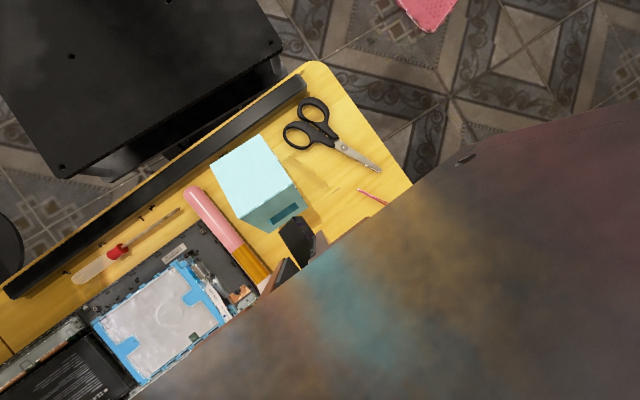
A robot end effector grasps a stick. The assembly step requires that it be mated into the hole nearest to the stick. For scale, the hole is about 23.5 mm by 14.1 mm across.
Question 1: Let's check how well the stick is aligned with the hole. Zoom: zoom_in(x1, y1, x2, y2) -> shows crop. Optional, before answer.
zoom_in(230, 160, 340, 270)
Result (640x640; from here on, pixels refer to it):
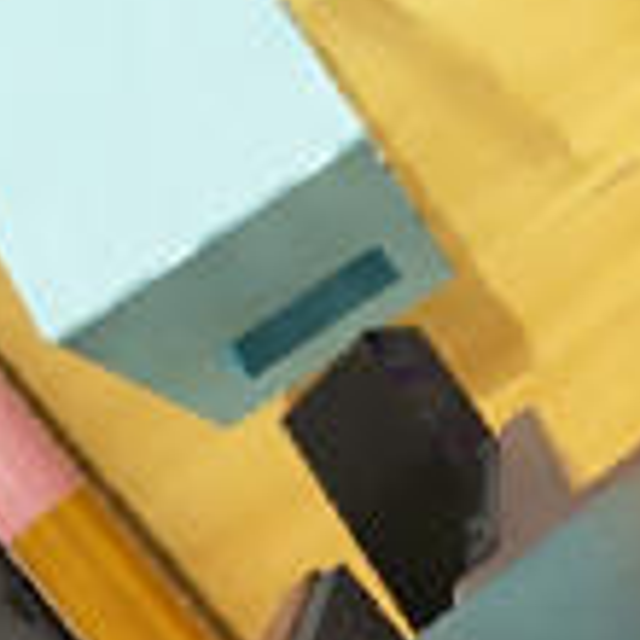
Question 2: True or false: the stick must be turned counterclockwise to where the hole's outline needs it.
False
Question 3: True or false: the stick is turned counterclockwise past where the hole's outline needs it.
True
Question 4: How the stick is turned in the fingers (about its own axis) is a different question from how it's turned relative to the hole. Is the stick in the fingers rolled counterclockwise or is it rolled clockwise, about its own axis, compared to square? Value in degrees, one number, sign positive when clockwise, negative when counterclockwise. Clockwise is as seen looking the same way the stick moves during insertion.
-23.8
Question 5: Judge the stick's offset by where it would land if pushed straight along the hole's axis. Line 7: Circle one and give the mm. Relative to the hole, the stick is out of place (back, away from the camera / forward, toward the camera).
Forward, toward the camera, 6 mm
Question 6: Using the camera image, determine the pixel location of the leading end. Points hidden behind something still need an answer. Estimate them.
[344, 369]
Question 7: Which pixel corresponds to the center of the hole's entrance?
[311, 314]
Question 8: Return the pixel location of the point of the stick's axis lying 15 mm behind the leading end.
[412, 474]
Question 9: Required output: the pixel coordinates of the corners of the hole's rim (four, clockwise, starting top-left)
[211, 355], [376, 243], [403, 277], [251, 380]
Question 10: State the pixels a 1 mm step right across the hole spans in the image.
8.2
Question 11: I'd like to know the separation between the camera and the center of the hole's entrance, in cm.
16.4 cm
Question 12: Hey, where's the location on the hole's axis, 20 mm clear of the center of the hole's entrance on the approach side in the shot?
[394, 446]
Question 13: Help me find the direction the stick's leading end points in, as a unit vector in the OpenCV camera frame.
[-0.56, -0.76, 0.34]
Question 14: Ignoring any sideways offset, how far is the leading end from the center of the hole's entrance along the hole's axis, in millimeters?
11 mm
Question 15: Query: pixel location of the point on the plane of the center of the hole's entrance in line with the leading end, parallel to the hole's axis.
[300, 299]
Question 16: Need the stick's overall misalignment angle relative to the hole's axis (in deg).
0.9 deg
